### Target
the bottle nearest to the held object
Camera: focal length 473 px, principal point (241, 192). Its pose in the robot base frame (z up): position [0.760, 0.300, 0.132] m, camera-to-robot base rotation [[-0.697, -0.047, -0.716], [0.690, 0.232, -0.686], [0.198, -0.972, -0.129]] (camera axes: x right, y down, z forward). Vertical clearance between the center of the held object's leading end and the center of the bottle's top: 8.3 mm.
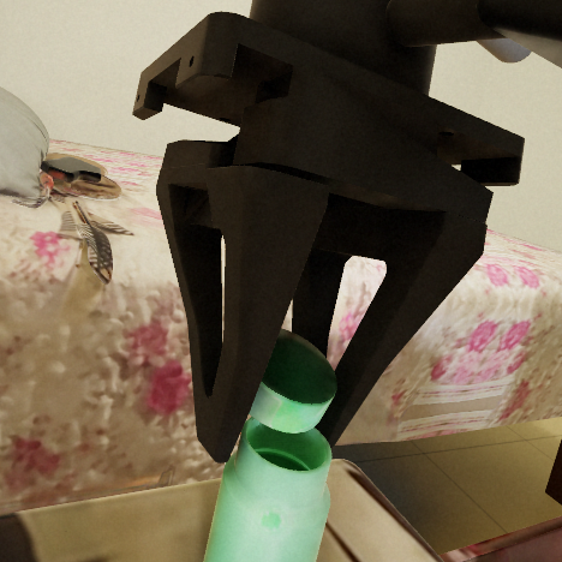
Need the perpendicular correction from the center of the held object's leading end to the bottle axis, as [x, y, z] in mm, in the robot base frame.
[3.3, 9.8, 0.0]
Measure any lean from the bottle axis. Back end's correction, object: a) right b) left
b
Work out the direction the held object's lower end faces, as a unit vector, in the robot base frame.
[-0.02, -0.28, -0.96]
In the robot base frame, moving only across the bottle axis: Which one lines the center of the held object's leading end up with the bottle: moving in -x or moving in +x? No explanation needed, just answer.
+x
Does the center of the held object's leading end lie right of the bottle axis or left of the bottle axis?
Left
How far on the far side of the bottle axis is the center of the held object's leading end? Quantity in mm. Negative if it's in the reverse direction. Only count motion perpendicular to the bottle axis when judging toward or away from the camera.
8
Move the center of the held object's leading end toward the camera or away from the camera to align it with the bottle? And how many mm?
Toward, 8 mm
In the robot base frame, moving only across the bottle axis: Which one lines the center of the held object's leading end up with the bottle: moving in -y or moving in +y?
+y
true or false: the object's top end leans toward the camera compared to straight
true
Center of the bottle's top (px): (286, 439)
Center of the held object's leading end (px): (274, 389)
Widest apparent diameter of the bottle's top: 96 px
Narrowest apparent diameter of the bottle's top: 56 px
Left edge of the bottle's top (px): (242, 425)
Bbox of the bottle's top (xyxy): [241, 410, 332, 474]
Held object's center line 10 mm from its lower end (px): (288, 363)
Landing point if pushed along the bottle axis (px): (268, 415)
